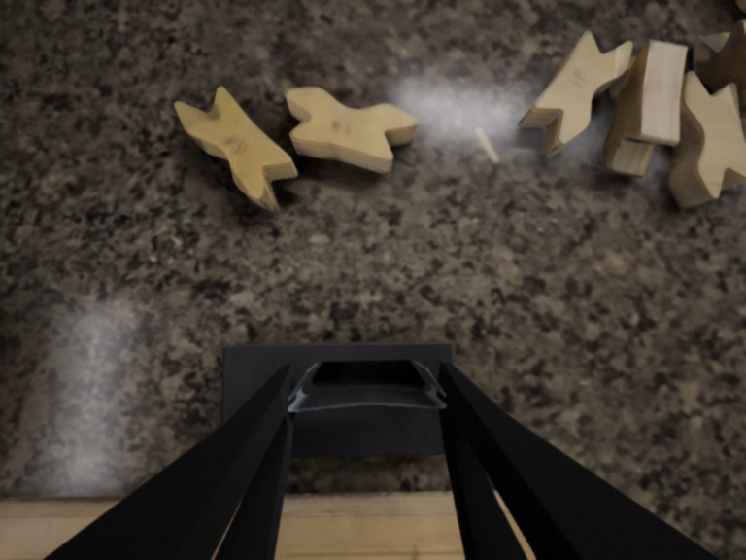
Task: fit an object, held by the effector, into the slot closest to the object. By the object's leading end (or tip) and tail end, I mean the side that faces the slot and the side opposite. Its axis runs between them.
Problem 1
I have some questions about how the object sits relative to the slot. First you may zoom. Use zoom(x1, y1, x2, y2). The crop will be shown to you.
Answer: zoom(260, 270, 480, 490)
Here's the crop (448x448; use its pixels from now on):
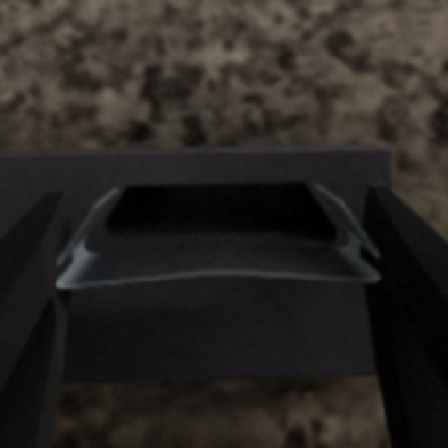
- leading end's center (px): (217, 220)
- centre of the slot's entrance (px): (216, 215)
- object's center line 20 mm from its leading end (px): (218, 240)
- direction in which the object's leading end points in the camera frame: [-0.03, 0.12, 0.99]

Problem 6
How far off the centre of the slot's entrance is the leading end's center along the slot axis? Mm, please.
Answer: Can't tell exactly when looking along the axis: roughly 16 to 31 mm. A look from the side would settle it.
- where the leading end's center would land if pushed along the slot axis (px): (216, 202)
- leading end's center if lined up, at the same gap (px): (217, 235)
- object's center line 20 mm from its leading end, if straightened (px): (218, 244)

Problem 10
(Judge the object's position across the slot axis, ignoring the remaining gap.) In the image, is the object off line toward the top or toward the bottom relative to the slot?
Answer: Toward the top

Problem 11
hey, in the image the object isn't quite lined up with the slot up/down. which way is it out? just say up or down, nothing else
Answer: up

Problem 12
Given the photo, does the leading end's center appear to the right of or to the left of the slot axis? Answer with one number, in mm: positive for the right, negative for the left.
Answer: -0.1
